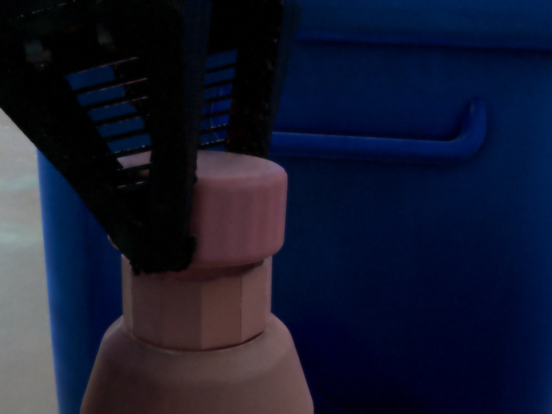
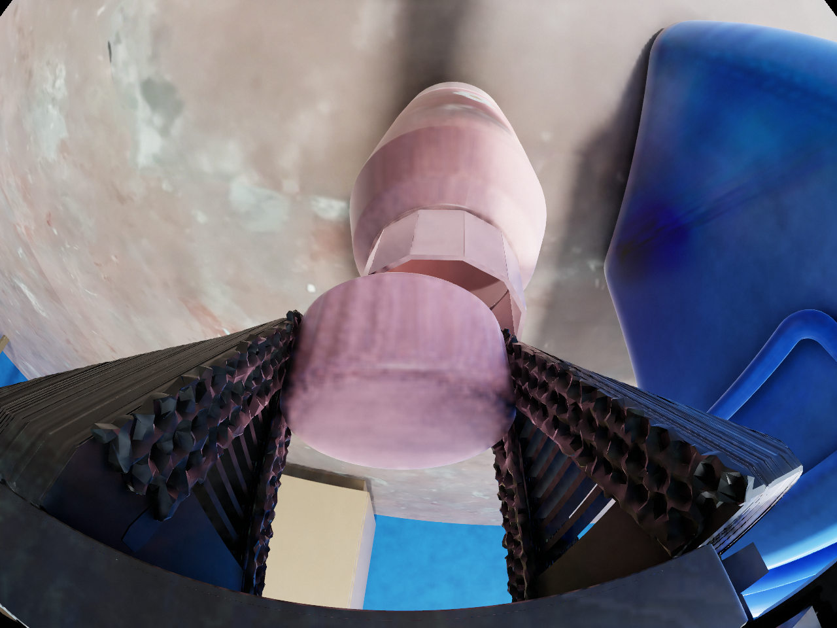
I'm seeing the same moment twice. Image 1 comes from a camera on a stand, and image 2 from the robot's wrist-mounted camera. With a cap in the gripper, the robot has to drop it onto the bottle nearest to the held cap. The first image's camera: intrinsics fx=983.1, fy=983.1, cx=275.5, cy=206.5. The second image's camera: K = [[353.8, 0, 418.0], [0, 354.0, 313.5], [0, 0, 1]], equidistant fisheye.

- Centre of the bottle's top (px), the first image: (197,253)
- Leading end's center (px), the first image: (195,245)
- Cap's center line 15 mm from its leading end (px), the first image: (197,197)
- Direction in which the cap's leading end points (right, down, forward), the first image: [-0.06, 0.98, 0.21]
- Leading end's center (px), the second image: (399,345)
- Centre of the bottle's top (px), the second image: (438,325)
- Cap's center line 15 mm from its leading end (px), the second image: (398,394)
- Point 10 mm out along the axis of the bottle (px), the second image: (435,353)
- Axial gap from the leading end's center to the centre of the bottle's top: 6 mm
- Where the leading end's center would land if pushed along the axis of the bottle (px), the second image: (403,328)
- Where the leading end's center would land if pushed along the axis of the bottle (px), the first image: (195,264)
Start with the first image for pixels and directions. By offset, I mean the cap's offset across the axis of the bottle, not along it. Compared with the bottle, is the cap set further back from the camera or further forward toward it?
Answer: Further forward
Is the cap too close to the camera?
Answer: Yes.
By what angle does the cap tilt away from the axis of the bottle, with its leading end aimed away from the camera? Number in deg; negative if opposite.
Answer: -6
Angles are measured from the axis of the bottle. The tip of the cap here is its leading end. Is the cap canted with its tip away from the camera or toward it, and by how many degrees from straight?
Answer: Tip toward the camera, 6°
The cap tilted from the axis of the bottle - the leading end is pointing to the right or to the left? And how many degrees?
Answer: Left, 3°
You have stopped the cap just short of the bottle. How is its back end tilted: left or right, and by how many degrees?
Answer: Right, 3°
